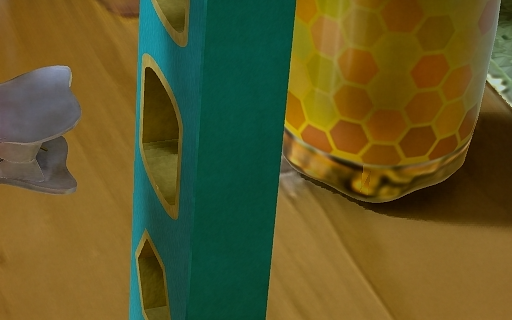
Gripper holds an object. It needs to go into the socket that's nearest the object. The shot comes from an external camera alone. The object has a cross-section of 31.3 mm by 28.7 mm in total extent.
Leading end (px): (74, 128)
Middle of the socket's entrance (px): (159, 136)
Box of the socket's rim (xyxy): [142, 66, 178, 206]
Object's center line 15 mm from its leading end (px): (21, 132)
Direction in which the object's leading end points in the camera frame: [0.96, -0.08, 0.26]
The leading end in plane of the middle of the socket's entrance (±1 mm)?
No
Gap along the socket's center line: 25.2 mm
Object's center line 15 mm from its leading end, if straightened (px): (22, 135)
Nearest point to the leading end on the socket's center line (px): (75, 147)
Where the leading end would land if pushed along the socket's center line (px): (159, 117)
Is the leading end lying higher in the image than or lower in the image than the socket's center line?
Higher
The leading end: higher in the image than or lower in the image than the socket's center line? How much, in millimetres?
Higher, 5.3 mm
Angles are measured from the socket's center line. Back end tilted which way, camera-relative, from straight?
Away from the camera.
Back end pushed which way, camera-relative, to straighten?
Toward the camera.
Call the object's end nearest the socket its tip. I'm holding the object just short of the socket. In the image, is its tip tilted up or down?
Down
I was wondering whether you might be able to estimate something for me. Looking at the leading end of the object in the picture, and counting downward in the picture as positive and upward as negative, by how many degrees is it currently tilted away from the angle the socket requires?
+3.3°
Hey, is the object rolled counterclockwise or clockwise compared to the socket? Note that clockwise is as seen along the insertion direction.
Clockwise
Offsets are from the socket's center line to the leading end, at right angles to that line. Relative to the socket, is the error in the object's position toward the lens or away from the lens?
Toward the lens
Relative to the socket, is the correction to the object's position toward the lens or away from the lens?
Away from the lens
